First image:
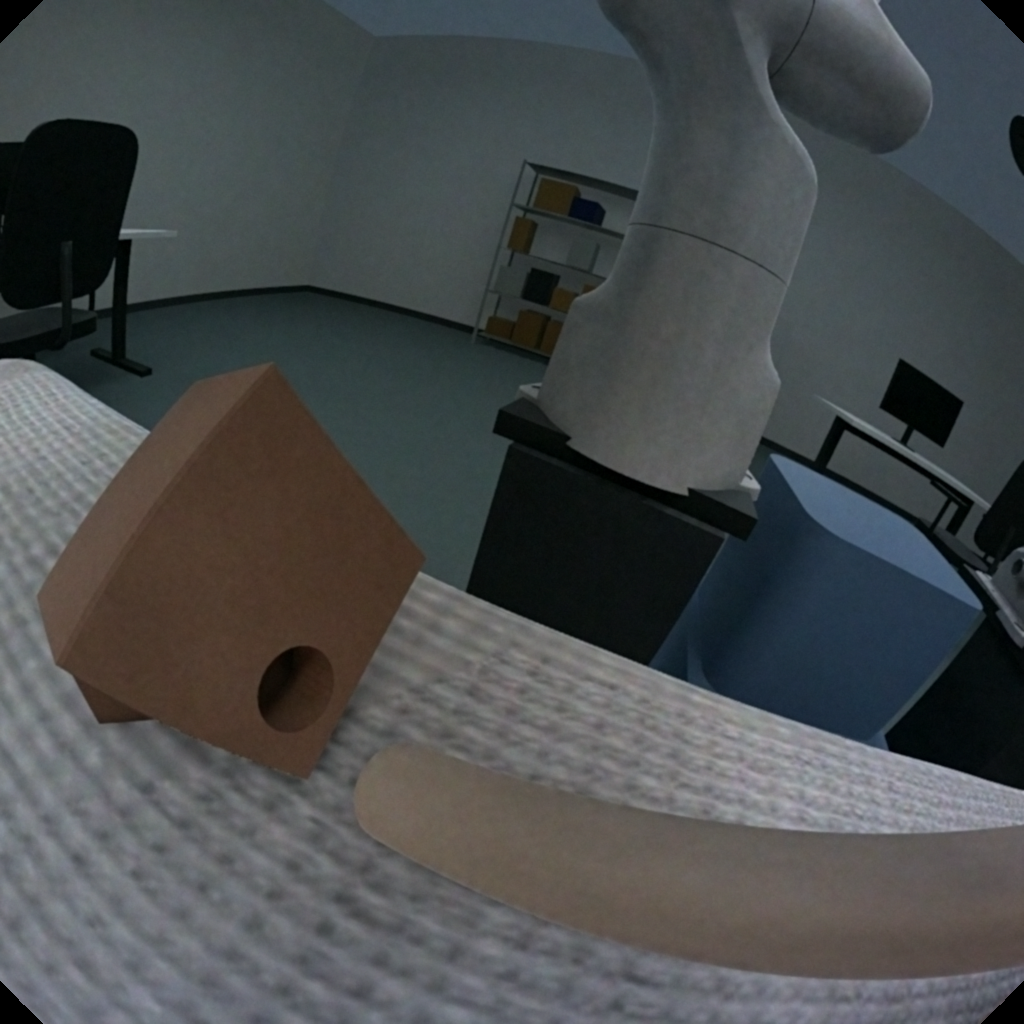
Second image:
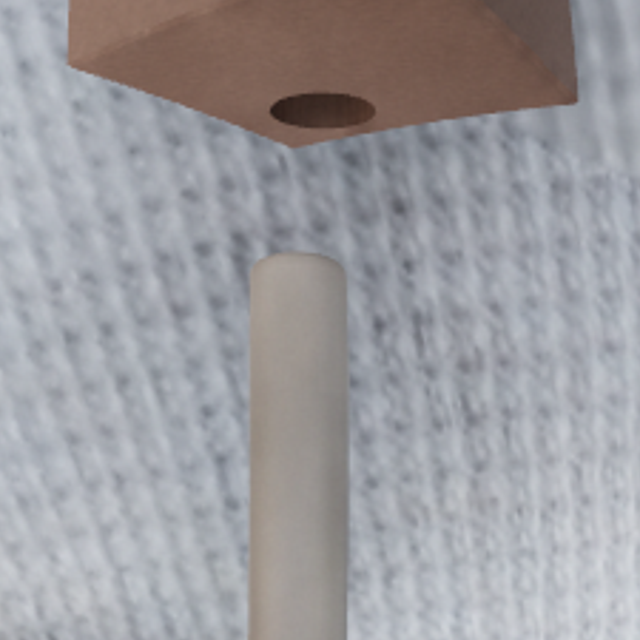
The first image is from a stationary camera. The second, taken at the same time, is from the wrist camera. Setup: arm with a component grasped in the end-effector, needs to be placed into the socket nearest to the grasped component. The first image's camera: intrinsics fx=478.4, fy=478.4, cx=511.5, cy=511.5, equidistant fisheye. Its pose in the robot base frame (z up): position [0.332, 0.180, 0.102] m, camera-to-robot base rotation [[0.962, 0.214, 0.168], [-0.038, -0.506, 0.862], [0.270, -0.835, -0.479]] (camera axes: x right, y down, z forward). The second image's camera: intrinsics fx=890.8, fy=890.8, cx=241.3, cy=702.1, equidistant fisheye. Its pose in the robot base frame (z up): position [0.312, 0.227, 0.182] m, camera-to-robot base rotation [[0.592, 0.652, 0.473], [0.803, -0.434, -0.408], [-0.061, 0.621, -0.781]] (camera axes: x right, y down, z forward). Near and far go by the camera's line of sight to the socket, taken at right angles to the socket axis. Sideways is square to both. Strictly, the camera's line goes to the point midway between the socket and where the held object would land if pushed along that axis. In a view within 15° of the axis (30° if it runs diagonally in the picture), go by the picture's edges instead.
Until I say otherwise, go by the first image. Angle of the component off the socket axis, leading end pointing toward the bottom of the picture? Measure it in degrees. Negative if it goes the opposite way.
4

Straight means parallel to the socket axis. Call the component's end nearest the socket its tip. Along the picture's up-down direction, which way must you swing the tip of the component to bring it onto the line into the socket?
Upward

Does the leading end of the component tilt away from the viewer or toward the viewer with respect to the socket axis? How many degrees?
8° away

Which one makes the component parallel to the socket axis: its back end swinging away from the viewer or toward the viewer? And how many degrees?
8° away
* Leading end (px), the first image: (388, 787)
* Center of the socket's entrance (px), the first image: (297, 690)
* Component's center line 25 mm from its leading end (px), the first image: (543, 850)
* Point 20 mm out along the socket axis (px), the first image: (376, 737)
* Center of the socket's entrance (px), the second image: (322, 111)
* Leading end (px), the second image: (298, 263)
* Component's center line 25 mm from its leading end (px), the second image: (298, 412)
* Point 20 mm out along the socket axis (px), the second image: (325, 226)
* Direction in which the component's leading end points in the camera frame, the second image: [0.00, -0.99, -0.14]
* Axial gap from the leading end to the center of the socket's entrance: 25.3 mm
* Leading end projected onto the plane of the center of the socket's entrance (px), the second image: (295, 119)
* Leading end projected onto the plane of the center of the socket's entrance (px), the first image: (285, 719)

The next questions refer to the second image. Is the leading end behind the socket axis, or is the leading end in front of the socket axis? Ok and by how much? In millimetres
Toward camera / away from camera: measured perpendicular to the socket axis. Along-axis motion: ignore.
3.7 mm behind
